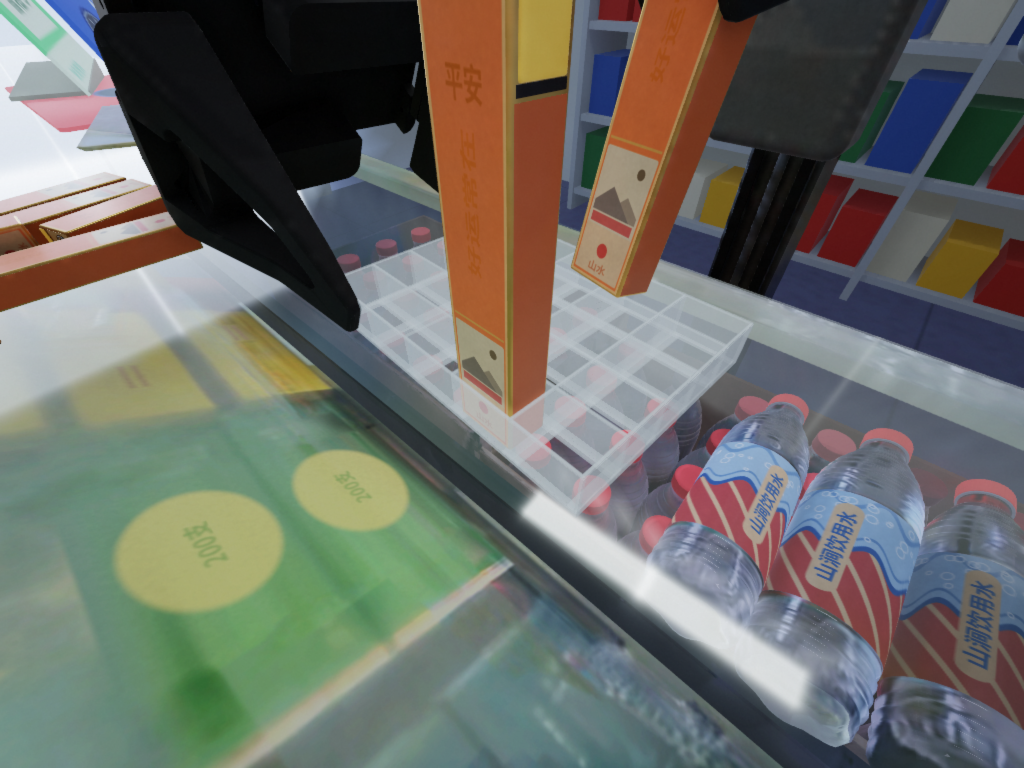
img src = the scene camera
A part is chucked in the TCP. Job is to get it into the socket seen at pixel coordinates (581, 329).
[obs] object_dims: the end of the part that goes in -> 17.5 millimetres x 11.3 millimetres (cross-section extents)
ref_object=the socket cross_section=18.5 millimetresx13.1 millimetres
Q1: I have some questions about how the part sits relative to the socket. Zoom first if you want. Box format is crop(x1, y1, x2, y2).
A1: crop(400, 0, 850, 450)
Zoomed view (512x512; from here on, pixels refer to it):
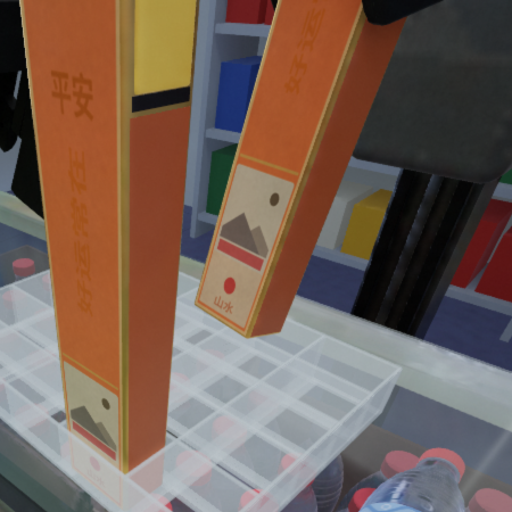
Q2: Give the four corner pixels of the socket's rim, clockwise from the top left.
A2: (157, 369), (194, 347), (257, 380), (220, 406)
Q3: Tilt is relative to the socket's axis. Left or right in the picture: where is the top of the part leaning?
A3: Right
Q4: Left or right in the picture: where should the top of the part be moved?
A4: Left
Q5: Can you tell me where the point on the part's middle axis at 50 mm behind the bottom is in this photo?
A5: (332, 34)
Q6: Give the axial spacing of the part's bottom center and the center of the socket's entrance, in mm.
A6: 10.1 mm
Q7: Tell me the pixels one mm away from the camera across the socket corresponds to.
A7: 2.6
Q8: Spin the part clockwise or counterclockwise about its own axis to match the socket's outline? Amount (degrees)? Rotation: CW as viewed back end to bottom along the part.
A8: counterclockwise, 9 degrees
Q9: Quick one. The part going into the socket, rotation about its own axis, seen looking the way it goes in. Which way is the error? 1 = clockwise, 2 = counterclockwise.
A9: 1
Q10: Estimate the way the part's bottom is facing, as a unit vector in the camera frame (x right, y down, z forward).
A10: [-0.18, 0.79, 0.59]
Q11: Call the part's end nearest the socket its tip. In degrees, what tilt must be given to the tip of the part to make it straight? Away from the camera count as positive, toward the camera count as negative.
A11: +9°
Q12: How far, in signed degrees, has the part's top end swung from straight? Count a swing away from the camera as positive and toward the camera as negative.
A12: +9°
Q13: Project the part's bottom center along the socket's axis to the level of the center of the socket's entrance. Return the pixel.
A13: (229, 357)
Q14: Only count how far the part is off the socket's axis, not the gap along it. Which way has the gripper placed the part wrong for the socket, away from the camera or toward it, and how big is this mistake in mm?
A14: Away from the camera, 7.9 mm.
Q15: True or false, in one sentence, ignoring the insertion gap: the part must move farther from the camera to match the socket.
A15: False, it must not move farther from the camera.
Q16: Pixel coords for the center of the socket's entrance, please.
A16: (206, 374)
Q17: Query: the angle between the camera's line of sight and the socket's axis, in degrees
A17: 54 degrees
